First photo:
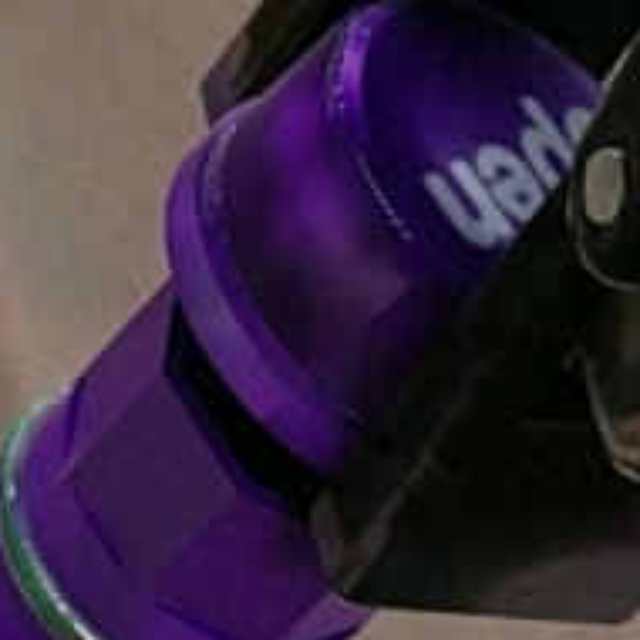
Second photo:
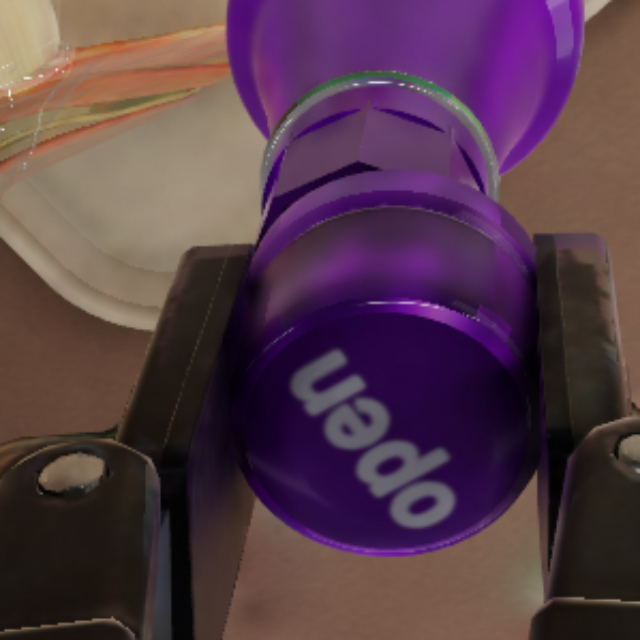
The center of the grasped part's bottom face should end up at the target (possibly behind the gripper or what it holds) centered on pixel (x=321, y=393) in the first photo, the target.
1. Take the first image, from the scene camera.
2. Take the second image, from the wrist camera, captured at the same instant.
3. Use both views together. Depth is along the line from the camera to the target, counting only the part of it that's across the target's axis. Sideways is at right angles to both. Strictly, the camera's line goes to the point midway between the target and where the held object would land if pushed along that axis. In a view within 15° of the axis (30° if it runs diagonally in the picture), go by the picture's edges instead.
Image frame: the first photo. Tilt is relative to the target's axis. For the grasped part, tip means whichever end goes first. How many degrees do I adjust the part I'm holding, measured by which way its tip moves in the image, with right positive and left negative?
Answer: 4°

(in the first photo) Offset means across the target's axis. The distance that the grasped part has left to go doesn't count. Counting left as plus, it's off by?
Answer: 2.0 mm

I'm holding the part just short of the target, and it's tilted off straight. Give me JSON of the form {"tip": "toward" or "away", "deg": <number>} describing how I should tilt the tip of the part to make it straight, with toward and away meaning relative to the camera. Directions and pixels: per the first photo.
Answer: {"tip": "away", "deg": 4}

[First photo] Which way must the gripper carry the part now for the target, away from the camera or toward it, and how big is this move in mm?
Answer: Toward the camera, 2.8 mm.
